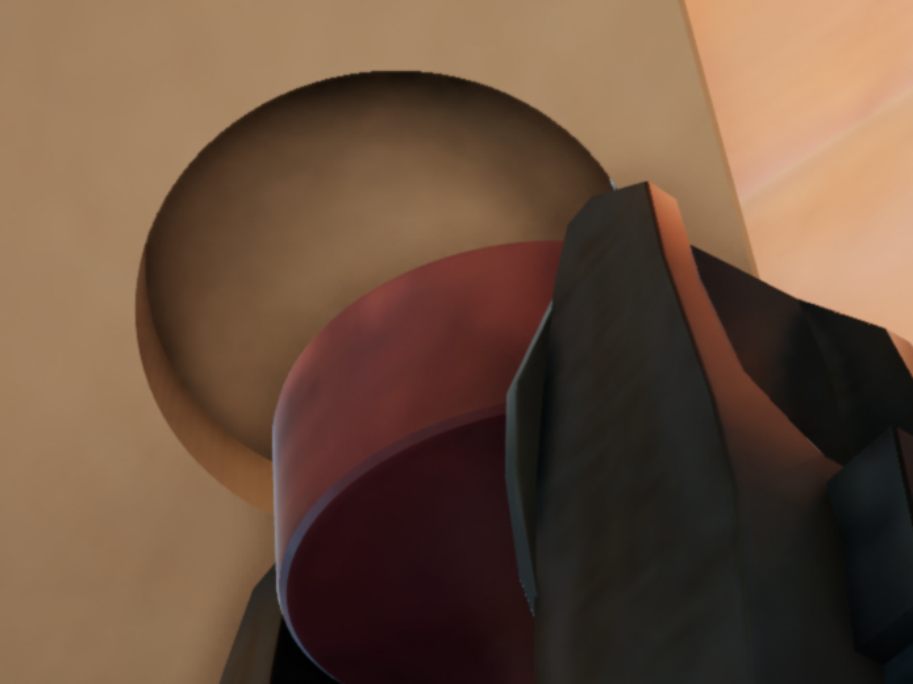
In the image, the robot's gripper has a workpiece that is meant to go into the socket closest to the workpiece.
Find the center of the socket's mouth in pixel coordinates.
x=400, y=322

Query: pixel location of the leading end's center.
x=525, y=420

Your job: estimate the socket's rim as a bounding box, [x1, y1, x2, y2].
[135, 72, 648, 540]

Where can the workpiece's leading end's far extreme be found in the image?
x=557, y=562

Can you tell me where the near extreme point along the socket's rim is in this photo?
x=339, y=76

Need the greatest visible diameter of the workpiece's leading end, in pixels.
500

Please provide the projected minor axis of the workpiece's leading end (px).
330

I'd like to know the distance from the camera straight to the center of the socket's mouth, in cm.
13.1 cm

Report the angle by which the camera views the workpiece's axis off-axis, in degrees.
49

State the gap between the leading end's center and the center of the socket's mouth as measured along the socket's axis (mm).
7.8

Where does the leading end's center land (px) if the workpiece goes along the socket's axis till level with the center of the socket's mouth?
x=513, y=380

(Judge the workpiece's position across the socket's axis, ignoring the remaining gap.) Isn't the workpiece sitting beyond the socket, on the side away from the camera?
Yes

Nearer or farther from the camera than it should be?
farther

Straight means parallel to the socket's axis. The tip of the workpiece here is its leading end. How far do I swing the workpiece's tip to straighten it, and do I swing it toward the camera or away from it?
21°, away from the camera

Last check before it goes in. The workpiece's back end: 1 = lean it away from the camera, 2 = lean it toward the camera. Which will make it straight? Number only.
2
